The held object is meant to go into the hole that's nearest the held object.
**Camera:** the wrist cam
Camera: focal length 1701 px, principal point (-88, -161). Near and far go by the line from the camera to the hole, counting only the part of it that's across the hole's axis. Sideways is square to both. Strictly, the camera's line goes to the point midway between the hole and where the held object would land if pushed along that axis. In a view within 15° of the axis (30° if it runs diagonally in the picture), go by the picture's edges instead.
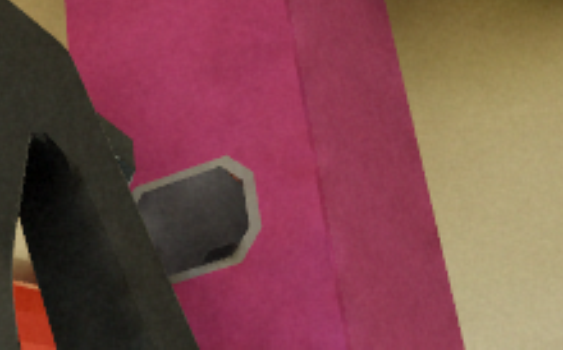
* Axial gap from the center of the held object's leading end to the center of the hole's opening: 13.3 mm
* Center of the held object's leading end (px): (101, 180)

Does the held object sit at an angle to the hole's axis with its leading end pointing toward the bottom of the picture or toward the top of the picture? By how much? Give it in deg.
Up, 3 degrees
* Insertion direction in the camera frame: [0.58, 0.56, 0.59]
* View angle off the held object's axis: 46 degrees
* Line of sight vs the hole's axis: 39 degrees
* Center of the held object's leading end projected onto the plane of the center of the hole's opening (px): (173, 242)
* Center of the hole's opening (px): (186, 223)
